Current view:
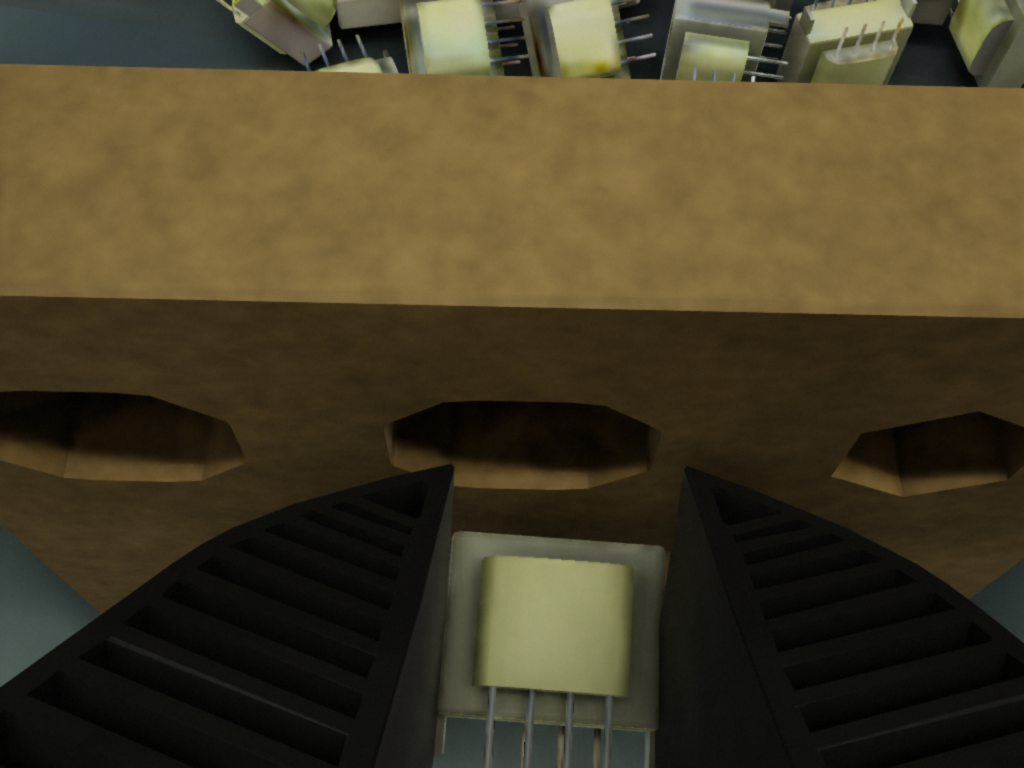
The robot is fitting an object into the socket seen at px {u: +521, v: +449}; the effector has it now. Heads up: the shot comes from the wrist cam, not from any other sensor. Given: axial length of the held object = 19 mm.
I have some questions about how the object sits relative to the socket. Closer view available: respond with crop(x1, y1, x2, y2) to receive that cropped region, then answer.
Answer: crop(250, 178, 840, 768)
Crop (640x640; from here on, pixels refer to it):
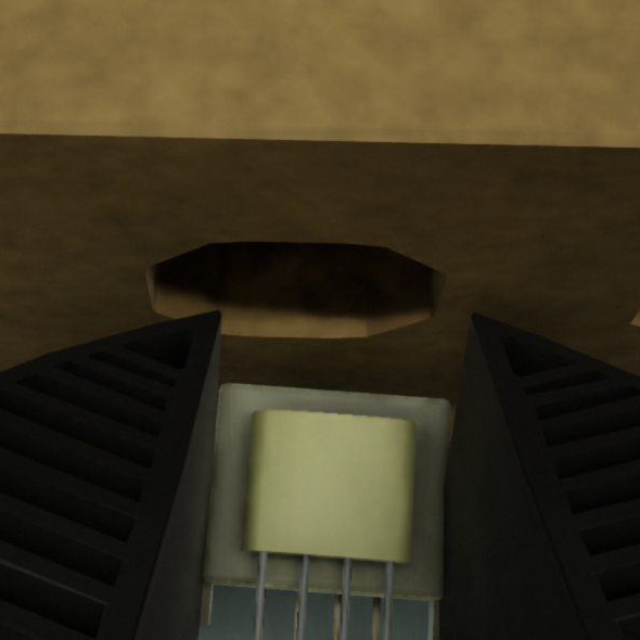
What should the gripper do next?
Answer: Swing the object's rear end 3° right and 9° closer to the camera, pivoting on its leading end. Move the object 3 mm left and 12 mm closer to the camera. Then guide it straight in.
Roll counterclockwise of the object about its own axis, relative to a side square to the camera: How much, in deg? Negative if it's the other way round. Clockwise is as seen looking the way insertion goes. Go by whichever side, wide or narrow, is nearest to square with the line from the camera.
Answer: -2
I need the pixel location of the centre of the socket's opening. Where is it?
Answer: (294, 294)
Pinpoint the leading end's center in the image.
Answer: (333, 396)
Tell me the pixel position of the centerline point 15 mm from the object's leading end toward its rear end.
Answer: (321, 597)
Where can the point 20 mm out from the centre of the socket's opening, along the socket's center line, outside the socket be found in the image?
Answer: (291, 584)
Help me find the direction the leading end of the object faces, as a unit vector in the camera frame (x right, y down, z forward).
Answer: [0.07, -0.95, 0.30]
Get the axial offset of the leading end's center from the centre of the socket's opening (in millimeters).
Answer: 3 mm
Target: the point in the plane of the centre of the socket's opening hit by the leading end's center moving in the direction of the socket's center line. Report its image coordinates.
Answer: (333, 354)
